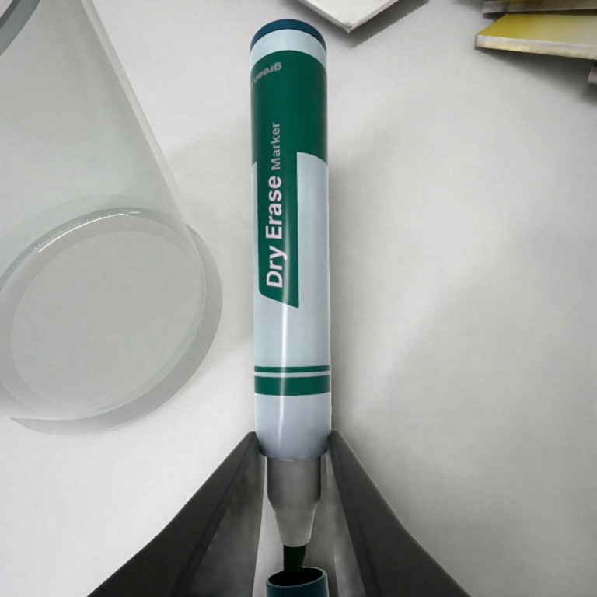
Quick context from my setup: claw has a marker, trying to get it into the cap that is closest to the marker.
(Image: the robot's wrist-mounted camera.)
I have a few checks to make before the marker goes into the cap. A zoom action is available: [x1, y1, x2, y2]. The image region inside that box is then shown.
[190, 367, 420, 597]
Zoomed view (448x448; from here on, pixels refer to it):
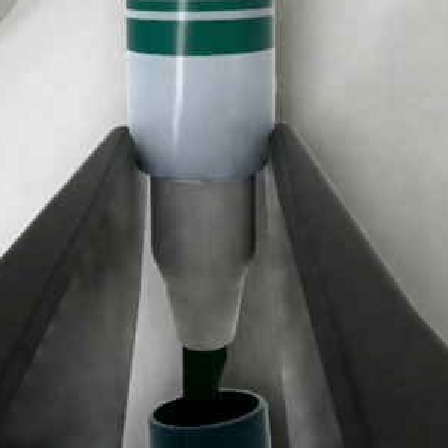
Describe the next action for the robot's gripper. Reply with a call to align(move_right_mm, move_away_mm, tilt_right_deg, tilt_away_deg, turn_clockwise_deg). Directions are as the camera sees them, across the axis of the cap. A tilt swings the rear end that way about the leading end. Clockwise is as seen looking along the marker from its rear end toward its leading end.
align(0.2, 9.2, -4, 16, 0)
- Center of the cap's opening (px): [206, 407]
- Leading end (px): [202, 391]
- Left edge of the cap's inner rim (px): [152, 415]
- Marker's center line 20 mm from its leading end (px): [200, 193]
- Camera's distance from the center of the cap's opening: 10.3 cm
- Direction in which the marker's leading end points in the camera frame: [0.02, 0.99, -0.13]
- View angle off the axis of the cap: 76°
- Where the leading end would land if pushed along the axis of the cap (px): [206, 435]
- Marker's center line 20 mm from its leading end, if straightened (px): [186, 185]
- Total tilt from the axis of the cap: 16°
